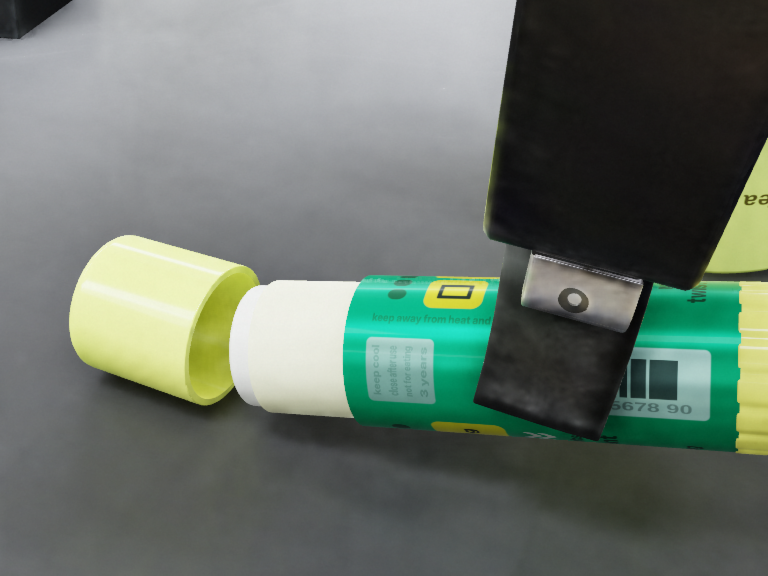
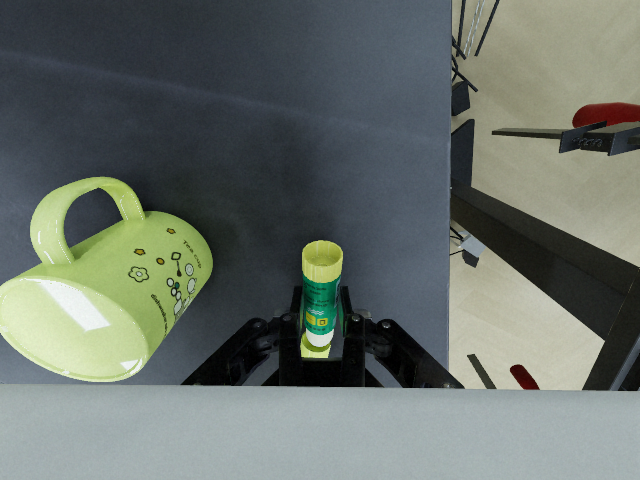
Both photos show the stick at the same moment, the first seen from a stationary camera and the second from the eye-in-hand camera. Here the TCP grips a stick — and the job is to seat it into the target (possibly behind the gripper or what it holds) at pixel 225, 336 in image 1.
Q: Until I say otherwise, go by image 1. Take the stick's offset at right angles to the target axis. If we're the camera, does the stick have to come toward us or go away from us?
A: away from us

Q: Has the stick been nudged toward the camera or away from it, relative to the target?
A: Toward it

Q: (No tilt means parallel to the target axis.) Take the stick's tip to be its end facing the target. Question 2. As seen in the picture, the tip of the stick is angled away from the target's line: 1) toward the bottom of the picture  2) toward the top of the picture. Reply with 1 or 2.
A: 1

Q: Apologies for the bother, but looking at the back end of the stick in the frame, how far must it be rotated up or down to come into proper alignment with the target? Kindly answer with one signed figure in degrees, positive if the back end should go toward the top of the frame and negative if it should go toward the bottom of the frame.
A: -13°

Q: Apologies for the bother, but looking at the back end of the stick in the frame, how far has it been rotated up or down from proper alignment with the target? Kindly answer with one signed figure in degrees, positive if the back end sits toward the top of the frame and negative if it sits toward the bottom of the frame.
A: +13°
